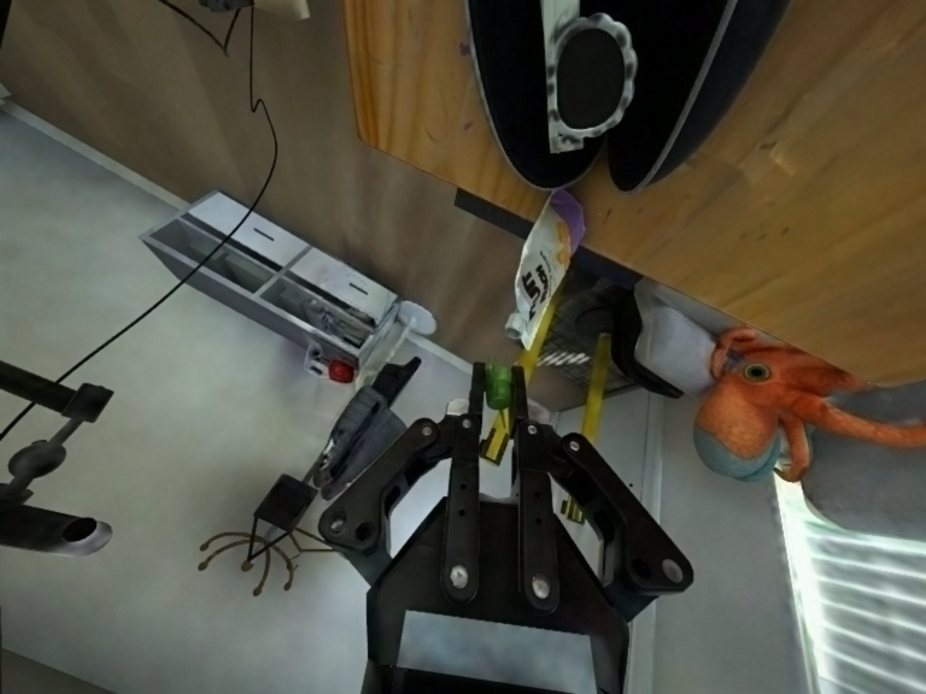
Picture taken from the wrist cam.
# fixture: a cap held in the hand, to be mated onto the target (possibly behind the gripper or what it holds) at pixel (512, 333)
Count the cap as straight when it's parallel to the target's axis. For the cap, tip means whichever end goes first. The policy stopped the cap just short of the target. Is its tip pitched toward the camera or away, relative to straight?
Its tip is pitched away from the camera.

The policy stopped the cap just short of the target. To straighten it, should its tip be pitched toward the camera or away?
Its tip should be pitched toward the camera.

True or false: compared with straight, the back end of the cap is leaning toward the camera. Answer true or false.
true

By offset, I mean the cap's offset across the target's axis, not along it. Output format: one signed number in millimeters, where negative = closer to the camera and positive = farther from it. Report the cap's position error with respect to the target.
4.2

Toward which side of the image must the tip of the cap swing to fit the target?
Right

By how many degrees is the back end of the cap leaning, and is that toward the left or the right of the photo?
22°, toward the right.

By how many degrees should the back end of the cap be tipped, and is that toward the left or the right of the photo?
22°, toward the left.
